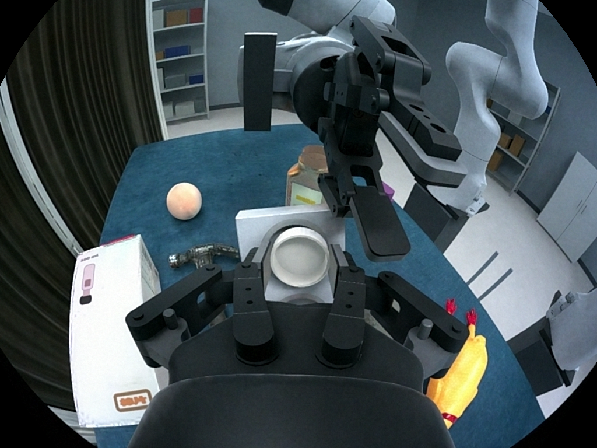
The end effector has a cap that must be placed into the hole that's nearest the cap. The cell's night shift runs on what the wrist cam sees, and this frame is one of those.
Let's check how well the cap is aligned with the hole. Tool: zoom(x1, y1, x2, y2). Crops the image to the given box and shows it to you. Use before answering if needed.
zoom(240, 210, 350, 320)
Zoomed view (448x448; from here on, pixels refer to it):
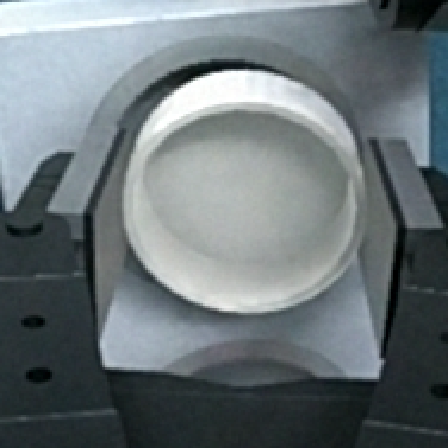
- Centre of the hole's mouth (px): [224, 174]
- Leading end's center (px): [246, 172]
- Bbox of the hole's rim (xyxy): [103, 59, 341, 278]
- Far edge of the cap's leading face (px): [278, 264]
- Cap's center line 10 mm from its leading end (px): [244, 198]
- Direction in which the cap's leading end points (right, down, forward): [0.03, -0.32, 0.95]
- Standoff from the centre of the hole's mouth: 5.9 mm
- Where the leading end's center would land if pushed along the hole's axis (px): [242, 161]
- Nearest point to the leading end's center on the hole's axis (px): [227, 186]
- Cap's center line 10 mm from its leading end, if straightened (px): [254, 193]
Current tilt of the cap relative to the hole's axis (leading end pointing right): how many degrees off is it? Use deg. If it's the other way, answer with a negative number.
+10
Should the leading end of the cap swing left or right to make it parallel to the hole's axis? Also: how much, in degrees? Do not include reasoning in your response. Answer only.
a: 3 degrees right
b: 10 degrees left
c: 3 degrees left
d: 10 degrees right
b
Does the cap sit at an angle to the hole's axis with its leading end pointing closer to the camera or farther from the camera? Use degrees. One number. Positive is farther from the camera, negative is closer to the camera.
-2
